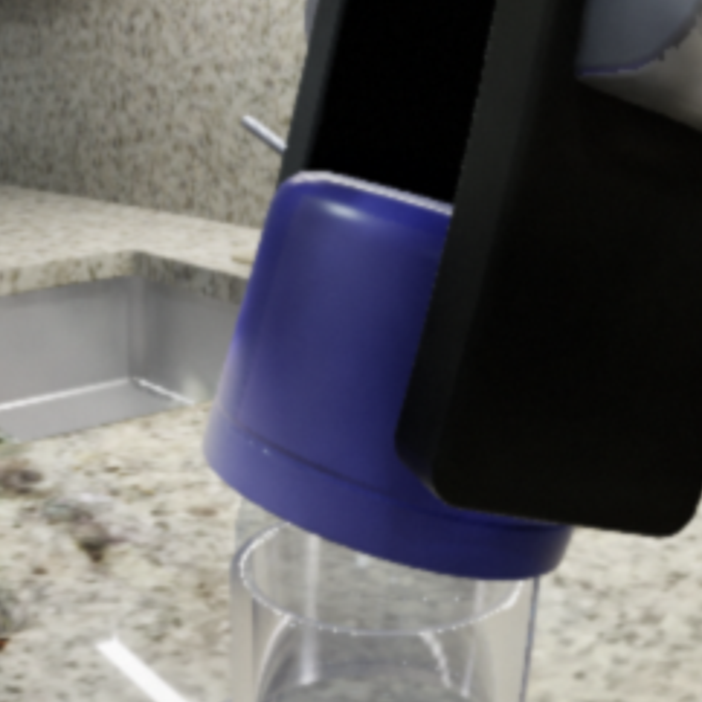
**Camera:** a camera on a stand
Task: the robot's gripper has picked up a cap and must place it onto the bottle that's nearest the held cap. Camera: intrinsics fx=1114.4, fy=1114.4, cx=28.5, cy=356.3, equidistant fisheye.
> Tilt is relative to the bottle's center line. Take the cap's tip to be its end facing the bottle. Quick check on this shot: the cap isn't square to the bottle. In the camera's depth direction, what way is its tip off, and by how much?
Toward the camera, 6°
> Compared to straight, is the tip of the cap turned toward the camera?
Yes
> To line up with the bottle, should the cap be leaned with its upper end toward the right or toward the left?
Its upper end should be leaned toward the left.
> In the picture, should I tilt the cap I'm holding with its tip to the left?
No
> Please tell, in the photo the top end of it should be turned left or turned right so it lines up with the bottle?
left
